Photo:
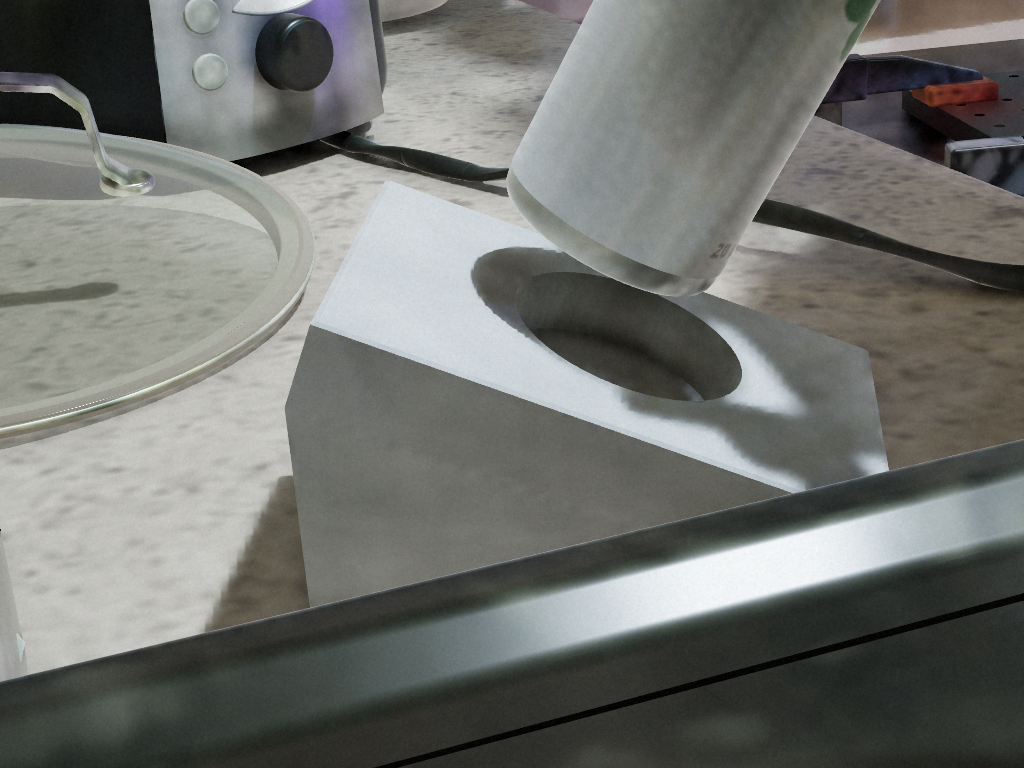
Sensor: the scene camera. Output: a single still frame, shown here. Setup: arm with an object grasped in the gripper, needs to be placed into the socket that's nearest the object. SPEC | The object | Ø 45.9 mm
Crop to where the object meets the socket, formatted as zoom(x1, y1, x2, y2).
zoom(200, 0, 790, 590)
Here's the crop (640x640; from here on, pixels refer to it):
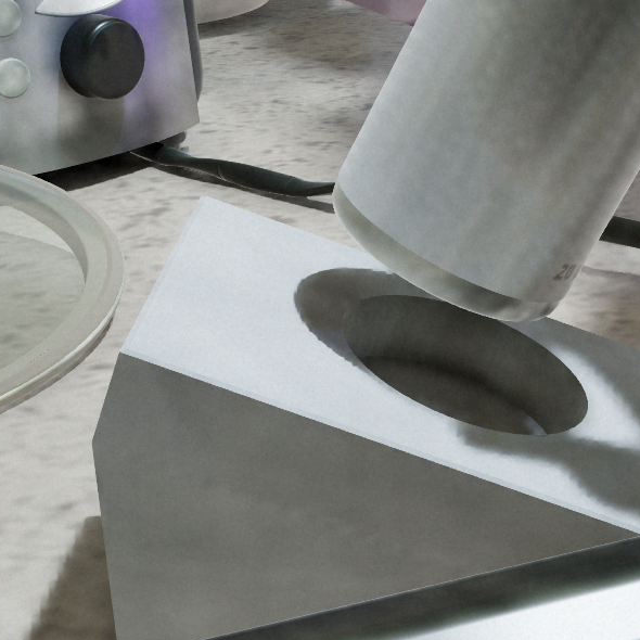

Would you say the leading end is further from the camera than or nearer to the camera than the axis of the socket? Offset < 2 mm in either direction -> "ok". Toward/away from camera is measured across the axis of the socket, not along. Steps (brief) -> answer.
Leading end at [438, 260], socket at [465, 361]
Gap along the axis ≈ 13.8 mm
Pushed straight in, it lands at [412, 325]
Its miss has a component of 13.7 px further from the camera
Scale that way ≈ 2.25 px/mm
Offset = 13.7 / 2.25 = 6.1 mm
Final answer: Further

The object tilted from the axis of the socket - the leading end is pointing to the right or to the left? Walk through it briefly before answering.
Leading end at [438, 260]
30 mm back along its center line: [517, 114]
If it were straight, that would be at [497, 108]
The difference has a component of 21.3 px to the right
At about 5.79 px/mm, that's 21.3 / 5.79 = 3.7 mm
Its rear end leans asin(3.7 / 30) = 7° that way, so its leading end points to the left
Final answer: Left

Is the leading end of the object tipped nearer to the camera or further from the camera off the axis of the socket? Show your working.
If it were straight, the object would be seen about 68° from end-on
It's seen about 73° from end-on
Its rear end leans 73 - 68 = 5° further from the camera, so its leading end points nearer to the camera
Final answer: Nearer

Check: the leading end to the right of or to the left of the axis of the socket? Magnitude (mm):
Left, 11.4 mm

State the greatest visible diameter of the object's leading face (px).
241 px

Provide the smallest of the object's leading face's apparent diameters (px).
71 px

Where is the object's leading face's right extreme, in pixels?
[544, 317]

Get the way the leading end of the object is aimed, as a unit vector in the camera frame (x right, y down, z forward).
[-0.44, 0.81, 0.39]

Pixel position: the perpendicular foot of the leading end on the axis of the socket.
[492, 295]
